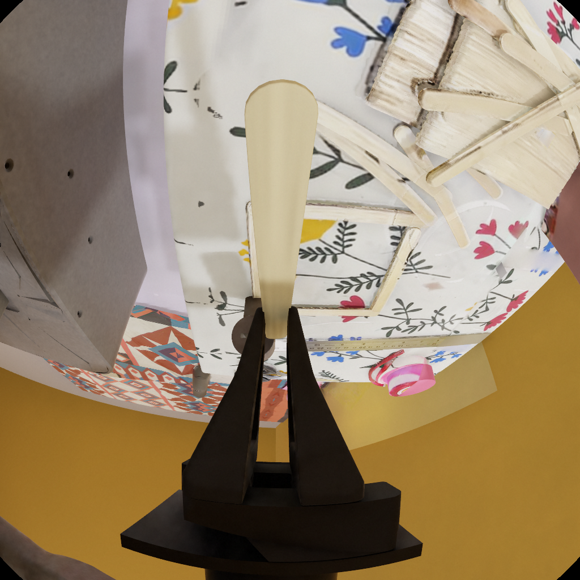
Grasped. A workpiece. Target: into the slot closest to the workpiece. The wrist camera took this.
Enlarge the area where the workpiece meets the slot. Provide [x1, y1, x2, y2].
[210, 270, 330, 390]
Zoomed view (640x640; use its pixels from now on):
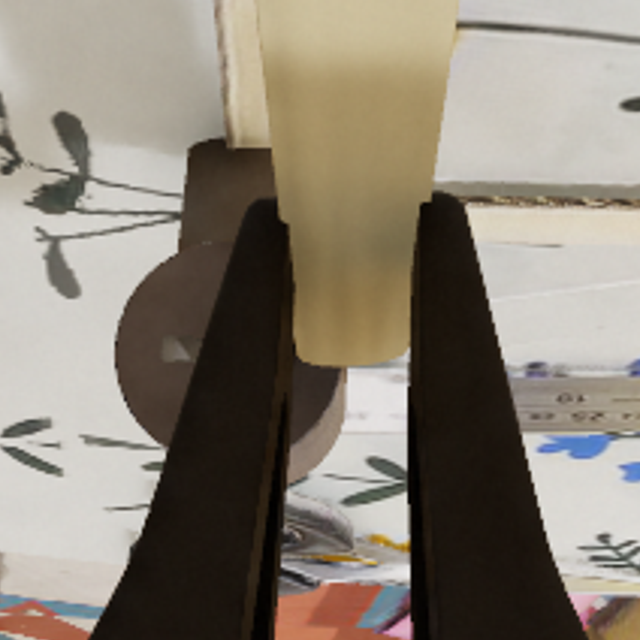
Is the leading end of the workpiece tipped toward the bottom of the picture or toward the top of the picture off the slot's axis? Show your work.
Leading end at (352, 359)
50 mm back along its center line: (353, 187)
If it were straight, that would be at (351, 259)
The difference has a component of 73.3 px toward the top of the picture
At about 12.64 px/mm, that's 73.3 / 12.64 = 5.8 mm
Its back end leans asin(5.8 / 50) = 7° that way, so its leading end points toward the bottom of the picture
Answer: down
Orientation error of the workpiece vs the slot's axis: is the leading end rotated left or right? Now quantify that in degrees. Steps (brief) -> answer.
Leading end at (352, 359)
50 mm back along its center line: (353, 187)
If it were straight, that would be at (351, 259)
The difference has a component of 1.0 px right
At about 13.04 px/mm, that's 1.0 / 13.04 = 0.1 mm
Its back end leans asin(0.1 / 50) = 0° that way
Answer: 0 degrees
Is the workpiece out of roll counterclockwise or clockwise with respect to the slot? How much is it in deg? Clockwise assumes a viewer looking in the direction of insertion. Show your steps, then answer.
Across its leading end, its midline runs from (316, 361) to (389, 356)
Matched to the slot, that would run from (316, 357) to (389, 360)
So it's rolled about 7° counterclockwise
Answer: 7 degrees counterclockwise
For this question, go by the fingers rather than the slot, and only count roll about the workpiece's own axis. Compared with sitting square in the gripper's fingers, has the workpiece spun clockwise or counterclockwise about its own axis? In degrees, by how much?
6 degrees counterclockwise
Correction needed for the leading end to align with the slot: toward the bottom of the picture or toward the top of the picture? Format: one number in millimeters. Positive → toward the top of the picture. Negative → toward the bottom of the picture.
2.4
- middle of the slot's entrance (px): (227, 351)
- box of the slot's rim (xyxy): [173, 338, 282, 365]
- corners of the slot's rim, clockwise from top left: (175, 338), (282, 344), (281, 365), (173, 359)
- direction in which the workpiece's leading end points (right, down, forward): [-0.05, 0.43, 0.90]
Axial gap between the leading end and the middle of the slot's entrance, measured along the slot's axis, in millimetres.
Unclear when looking along the axis: about 0 to 14 mm. A side view would settle it.
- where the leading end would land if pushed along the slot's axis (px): (353, 373)
